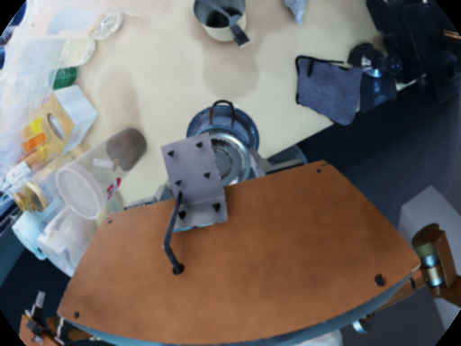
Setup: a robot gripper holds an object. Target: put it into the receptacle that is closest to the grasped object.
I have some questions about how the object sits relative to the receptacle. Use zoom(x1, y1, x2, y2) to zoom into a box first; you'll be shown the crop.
zoom(140, 100, 250, 210)
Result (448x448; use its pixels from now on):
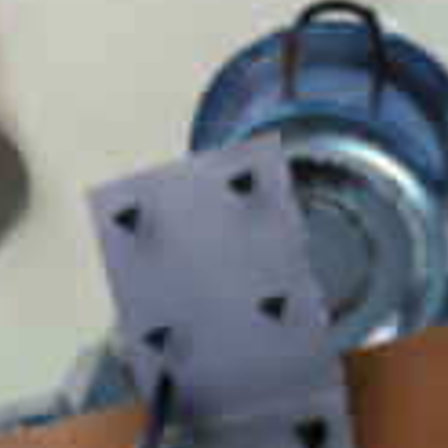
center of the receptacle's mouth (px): (316, 233)
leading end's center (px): (301, 259)
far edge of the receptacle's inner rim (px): (289, 332)
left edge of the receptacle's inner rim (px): (197, 200)
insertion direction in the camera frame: [0.06, -0.52, 0.85]
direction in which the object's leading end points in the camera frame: [-0.07, -0.49, 0.87]
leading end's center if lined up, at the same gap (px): (313, 246)
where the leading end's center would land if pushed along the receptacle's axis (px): (305, 245)
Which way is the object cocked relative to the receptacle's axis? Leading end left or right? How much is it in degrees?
left, 7°
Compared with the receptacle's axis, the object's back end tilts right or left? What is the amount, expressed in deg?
right, 7°
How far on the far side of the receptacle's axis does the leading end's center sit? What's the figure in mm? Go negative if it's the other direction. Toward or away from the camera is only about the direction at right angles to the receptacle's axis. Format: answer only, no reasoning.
4
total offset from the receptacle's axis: 5 mm
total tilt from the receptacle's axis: 8°
